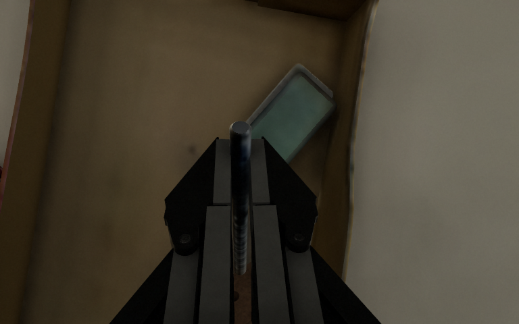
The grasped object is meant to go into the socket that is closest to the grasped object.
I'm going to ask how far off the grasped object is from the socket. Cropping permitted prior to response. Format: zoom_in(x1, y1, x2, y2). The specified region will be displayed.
zoom_in(170, 214, 280, 324)
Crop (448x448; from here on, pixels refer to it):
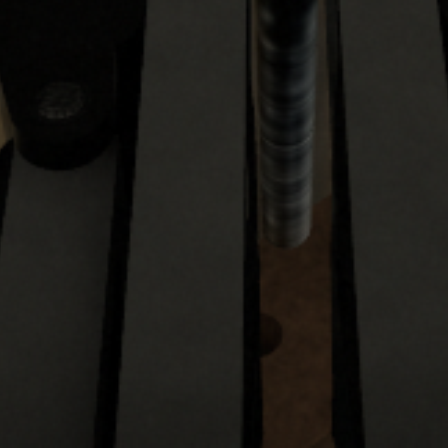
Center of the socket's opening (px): (254, 334)
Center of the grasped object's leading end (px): (286, 227)
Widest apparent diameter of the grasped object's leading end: 50 px
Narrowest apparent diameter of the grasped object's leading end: 47 px
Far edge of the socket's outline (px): (254, 312)
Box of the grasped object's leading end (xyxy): [261, 203, 310, 251]
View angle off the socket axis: 40 degrees
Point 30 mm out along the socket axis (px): (253, 197)
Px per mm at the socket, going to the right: 6.4
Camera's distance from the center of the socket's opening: 26.6 cm
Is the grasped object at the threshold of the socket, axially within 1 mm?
No
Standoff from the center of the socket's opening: 13 mm
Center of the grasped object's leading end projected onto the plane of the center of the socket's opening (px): (285, 285)
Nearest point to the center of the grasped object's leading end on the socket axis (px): (254, 275)
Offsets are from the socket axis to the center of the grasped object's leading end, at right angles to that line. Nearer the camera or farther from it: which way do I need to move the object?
Nearer the camera.
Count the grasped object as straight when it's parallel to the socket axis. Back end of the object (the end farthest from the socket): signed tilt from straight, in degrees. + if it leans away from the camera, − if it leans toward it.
-21°
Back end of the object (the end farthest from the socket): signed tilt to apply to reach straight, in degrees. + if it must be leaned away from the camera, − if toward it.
21°
